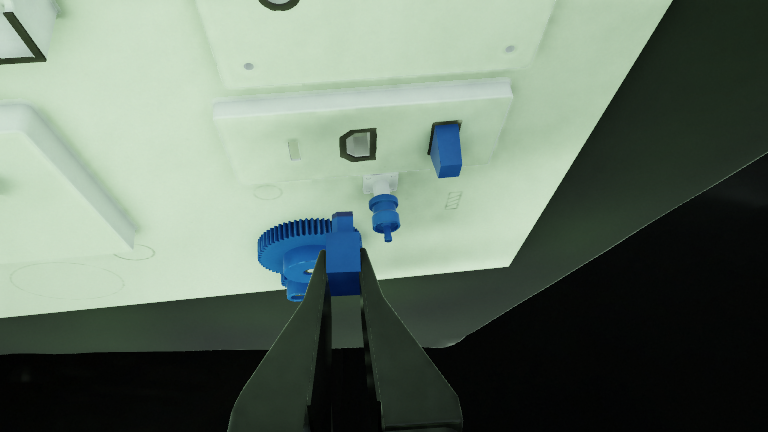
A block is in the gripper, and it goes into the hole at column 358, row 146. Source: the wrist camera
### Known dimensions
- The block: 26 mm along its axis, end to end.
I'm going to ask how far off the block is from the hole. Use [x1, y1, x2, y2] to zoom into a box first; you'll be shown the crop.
[230, 130, 490, 390]
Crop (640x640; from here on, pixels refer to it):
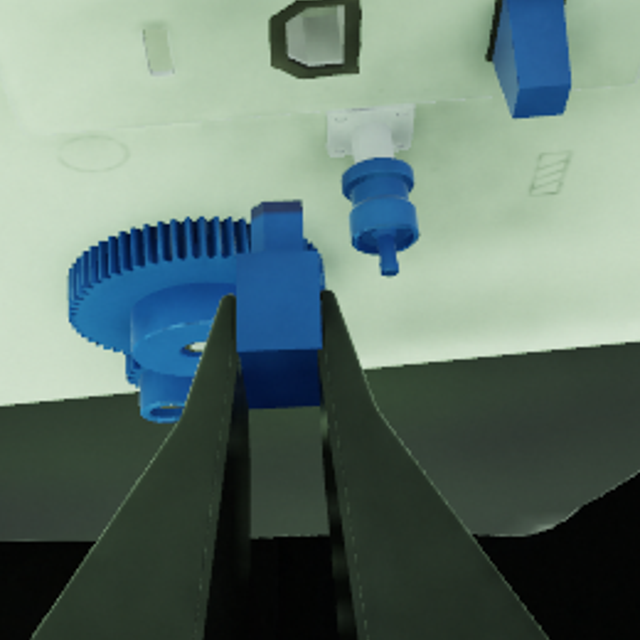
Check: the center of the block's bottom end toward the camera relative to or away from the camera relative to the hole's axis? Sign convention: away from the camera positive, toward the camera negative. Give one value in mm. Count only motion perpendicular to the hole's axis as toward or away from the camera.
-1
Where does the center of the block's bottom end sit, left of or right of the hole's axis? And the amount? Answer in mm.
10 mm left
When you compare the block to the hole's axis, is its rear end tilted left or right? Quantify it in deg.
3° left
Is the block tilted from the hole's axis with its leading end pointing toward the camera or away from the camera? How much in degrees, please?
4° away
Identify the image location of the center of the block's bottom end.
(277, 228)
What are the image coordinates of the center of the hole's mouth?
(315, 39)
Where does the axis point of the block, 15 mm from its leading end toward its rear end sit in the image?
(279, 312)
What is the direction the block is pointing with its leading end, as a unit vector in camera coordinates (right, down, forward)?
[-0.06, -0.85, 0.52]
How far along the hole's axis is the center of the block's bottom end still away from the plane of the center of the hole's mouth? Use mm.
36 mm
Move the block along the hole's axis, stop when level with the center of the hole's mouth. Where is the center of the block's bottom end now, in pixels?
(259, 42)
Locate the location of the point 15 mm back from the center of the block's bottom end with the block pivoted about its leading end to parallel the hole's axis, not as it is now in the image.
(285, 314)
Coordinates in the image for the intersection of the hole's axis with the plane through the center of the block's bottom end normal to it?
(337, 224)
